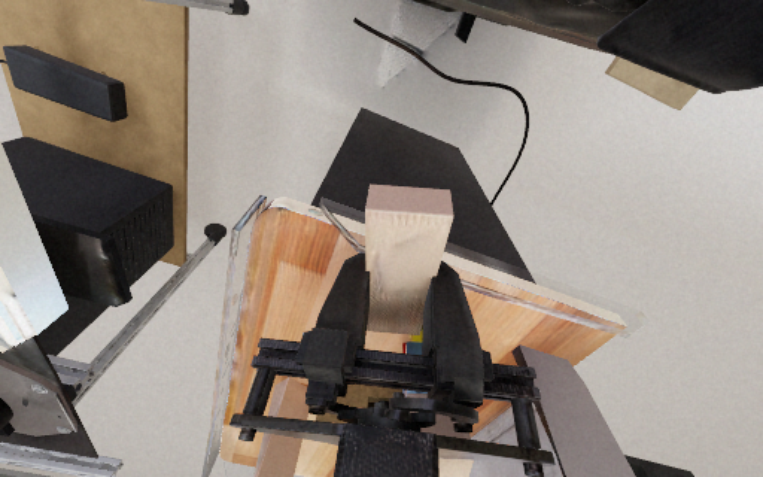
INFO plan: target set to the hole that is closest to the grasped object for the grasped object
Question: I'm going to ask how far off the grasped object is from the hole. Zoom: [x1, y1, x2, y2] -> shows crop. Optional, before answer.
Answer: [200, 157, 520, 477]
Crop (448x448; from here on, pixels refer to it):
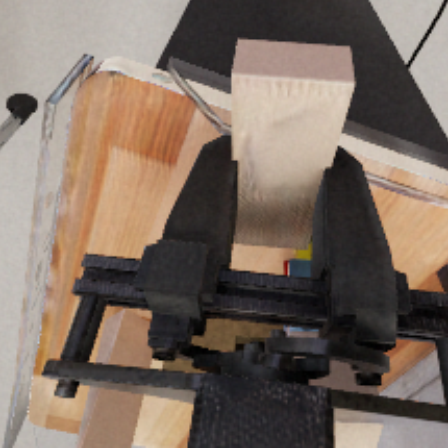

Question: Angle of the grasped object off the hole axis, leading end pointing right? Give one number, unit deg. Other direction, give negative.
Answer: -1

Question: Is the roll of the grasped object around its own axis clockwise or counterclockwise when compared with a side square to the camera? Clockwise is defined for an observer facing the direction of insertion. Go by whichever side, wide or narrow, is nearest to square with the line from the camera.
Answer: counterclockwise

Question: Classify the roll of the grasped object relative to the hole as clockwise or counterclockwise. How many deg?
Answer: clockwise, 1 deg

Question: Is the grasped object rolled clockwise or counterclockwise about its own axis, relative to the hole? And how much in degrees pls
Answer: clockwise, 1 deg

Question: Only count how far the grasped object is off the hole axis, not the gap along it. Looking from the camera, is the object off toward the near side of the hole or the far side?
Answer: Far side
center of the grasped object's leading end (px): (271, 231)
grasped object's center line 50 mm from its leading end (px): (279, 156)
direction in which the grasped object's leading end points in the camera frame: [-0.02, 0.68, 0.73]
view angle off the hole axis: 14 deg

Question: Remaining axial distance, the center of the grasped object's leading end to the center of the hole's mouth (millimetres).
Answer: Can't tell exactly from nearly end-on: about 72 to 98 mm. A look from the side would settle it.
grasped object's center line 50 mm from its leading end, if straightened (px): (277, 153)
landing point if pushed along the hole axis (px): (264, 311)
